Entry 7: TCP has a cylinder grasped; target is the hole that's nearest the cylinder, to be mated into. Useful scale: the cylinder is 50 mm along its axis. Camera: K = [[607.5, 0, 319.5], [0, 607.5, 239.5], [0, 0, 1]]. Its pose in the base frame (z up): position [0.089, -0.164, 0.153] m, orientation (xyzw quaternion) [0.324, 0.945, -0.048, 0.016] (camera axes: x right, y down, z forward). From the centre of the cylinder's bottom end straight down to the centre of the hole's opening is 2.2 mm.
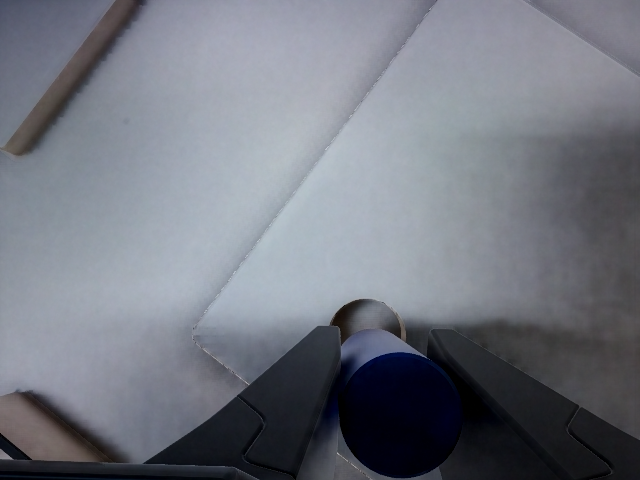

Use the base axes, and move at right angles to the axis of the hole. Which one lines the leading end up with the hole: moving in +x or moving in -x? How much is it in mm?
-x, 2.5 mm

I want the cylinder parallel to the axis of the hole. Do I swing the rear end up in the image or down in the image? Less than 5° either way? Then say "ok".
ok

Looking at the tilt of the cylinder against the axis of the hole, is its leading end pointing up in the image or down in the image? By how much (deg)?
0°

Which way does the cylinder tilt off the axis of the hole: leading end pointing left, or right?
Left

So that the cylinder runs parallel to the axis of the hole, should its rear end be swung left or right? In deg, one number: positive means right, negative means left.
-3

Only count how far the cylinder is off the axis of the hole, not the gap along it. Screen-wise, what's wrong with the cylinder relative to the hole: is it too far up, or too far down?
It's too far down on the screen.

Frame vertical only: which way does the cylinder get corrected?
Toward the top

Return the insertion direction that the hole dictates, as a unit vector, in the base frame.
[0.00, 0.00, -1.00]

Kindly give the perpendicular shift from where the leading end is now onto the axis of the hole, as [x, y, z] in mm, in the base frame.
[-2.5, -5.5, 0.0]

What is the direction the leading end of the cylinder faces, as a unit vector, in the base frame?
[0.04, -0.02, -1.00]

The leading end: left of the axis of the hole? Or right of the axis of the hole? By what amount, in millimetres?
Right, 1.4 mm

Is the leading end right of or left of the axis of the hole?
Right

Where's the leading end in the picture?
(373,366)

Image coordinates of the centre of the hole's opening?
(366,337)

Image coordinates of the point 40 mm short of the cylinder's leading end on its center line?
(392,400)

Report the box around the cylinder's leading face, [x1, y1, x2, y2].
[335, 328, 411, 405]

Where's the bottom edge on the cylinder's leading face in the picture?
(373,405)

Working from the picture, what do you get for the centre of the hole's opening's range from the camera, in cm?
13.3 cm

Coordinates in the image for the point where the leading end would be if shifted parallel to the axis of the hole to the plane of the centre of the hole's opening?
(373,365)
